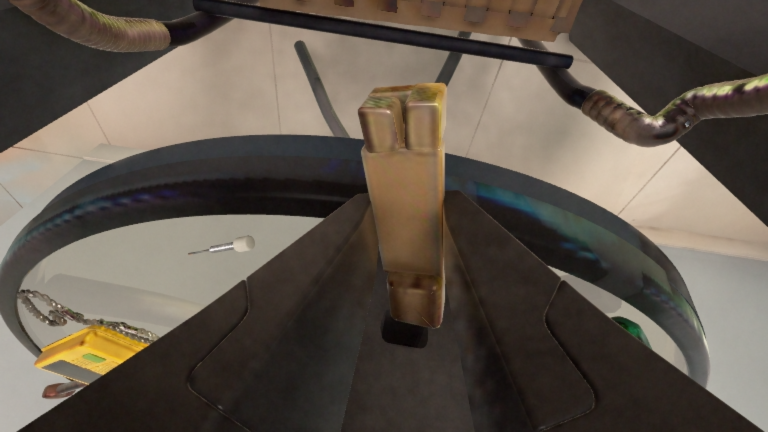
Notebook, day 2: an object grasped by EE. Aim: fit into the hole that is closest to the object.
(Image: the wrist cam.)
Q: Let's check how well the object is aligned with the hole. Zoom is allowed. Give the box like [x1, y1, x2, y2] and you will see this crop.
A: [240, 50, 610, 420]
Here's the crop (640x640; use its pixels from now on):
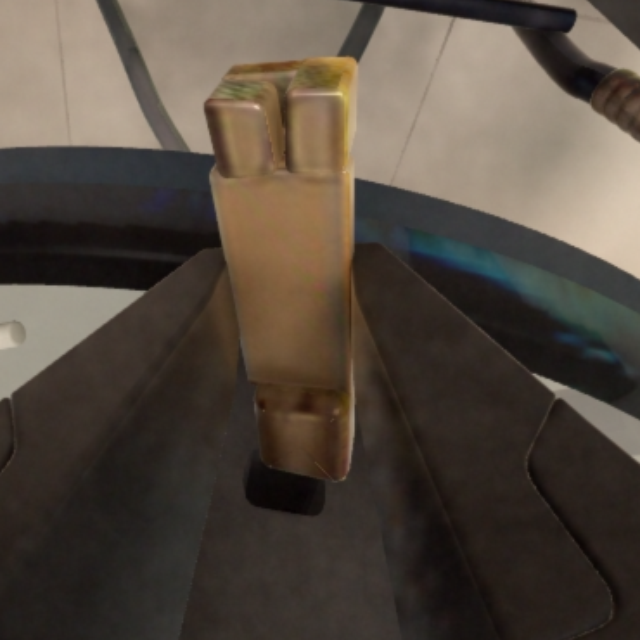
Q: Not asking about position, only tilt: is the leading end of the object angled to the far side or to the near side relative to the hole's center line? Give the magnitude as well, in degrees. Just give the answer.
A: near side, 1 degree
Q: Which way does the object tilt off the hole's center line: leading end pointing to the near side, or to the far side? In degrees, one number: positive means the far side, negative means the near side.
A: -1
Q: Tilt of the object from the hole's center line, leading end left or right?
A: right
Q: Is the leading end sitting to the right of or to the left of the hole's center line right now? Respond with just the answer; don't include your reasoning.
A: right
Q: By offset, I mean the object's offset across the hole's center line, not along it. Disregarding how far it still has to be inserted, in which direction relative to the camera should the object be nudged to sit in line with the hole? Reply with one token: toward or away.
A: away
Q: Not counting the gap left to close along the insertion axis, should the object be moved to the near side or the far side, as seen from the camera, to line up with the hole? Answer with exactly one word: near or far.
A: far
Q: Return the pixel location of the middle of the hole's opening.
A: (284, 479)
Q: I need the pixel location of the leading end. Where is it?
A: (308, 451)
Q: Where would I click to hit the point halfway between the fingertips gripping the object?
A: (302, 264)
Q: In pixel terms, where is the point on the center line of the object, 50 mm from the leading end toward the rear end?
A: (287, 197)
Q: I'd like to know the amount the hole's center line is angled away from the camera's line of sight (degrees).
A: 28 degrees
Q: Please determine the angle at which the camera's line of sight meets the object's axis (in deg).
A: 34 degrees
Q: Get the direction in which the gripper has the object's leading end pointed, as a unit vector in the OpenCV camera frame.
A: [0.12, 0.76, 0.63]
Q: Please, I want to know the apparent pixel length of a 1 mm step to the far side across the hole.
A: 4.2
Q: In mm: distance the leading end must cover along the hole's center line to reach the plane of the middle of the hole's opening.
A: 30.7 mm
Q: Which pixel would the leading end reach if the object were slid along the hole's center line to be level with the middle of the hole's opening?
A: (284, 526)
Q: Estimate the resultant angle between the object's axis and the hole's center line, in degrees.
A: 13 degrees
